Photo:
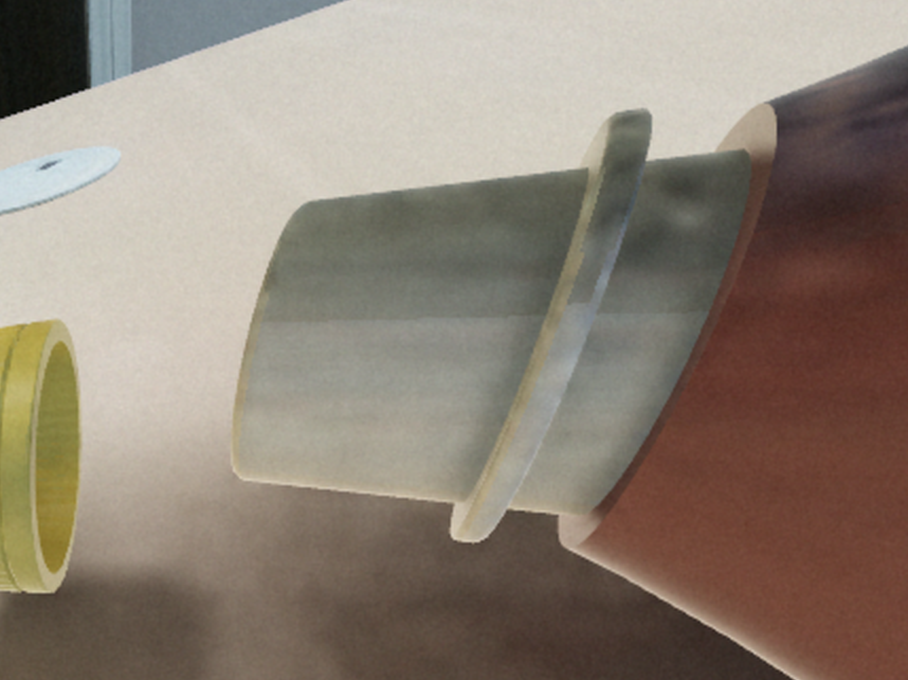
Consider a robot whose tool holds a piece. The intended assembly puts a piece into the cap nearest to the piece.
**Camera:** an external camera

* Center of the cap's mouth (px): (60, 461)
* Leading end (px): (268, 350)
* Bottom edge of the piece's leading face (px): (237, 478)
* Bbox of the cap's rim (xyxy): [35, 341, 79, 573]
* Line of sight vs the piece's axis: 81°
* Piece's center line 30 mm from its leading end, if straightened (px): (730, 300)
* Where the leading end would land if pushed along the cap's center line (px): (67, 372)
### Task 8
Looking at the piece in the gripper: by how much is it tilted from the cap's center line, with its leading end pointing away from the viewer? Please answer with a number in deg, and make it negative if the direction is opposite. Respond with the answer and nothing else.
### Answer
12
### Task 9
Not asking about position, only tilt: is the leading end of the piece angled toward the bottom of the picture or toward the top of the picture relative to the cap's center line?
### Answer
Up
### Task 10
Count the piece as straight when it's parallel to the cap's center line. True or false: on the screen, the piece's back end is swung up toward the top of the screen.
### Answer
False
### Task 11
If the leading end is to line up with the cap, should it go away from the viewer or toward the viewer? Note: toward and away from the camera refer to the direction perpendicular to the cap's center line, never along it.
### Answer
Toward
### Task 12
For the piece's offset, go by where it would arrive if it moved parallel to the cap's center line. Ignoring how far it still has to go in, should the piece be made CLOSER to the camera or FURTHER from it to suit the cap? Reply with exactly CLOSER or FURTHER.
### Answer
CLOSER
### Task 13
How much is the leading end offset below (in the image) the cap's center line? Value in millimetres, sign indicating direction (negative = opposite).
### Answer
-10
